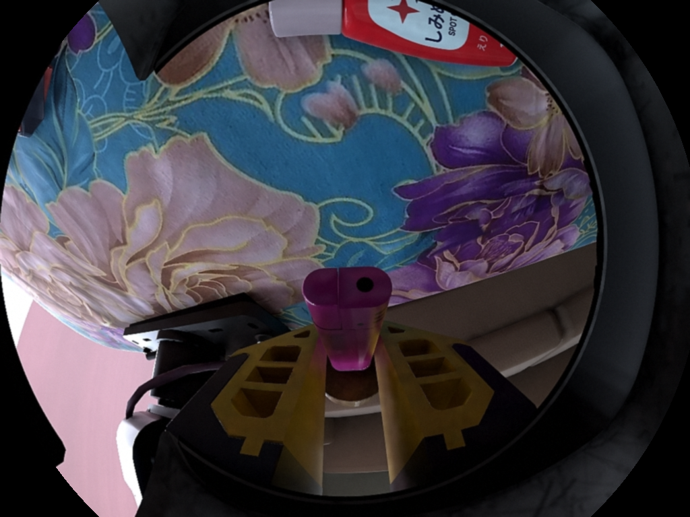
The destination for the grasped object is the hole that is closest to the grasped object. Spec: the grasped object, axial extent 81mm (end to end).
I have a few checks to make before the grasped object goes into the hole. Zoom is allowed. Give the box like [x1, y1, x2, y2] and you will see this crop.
[270, 270, 400, 400]
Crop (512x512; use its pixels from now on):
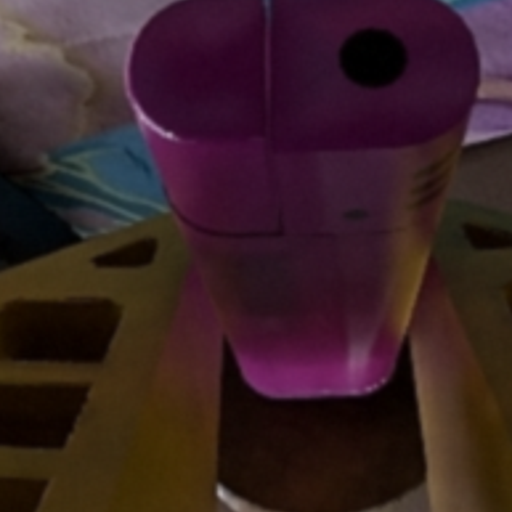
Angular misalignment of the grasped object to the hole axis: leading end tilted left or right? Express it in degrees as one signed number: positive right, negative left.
0
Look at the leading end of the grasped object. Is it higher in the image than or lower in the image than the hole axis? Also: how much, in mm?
0 mm
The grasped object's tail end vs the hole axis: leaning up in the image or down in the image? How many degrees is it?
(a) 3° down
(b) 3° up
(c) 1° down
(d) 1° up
a
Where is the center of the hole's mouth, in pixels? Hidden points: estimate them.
(318, 362)
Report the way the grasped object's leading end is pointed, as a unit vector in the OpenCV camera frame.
[0.03, 0.58, 0.81]
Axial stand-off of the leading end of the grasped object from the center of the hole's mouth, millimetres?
Unclear from nearly end-on: probably 0 to 9 mm. A look from the side would settle it.
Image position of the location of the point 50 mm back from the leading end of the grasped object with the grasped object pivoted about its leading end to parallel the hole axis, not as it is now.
(314, 205)
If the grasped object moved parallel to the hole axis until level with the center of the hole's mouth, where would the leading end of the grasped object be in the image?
(318, 365)
